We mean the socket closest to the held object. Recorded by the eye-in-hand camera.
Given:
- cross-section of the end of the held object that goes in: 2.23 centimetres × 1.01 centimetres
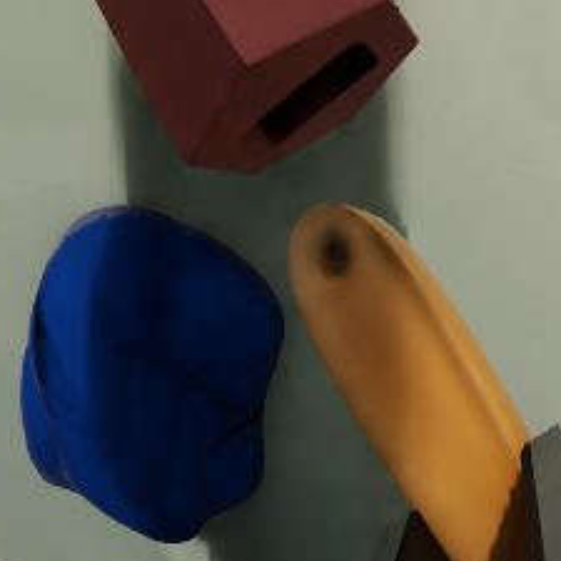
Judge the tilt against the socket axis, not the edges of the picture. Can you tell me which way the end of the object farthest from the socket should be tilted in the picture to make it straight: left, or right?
Right
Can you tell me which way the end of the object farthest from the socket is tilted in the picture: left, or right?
Left
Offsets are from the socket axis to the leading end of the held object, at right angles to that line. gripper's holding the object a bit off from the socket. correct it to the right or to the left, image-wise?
to the right
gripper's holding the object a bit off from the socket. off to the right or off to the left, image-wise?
to the left
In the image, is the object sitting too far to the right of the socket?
No
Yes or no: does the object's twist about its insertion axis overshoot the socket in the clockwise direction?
No
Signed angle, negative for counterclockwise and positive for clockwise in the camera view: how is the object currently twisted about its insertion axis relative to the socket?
-6°
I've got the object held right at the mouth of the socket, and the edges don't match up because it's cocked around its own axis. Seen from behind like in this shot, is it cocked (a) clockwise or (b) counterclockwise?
b
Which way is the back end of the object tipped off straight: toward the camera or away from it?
The back end is tipped toward the camera.
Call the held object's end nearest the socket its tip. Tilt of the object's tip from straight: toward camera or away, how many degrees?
Away, 18°
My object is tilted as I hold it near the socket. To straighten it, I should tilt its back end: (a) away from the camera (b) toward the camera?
a
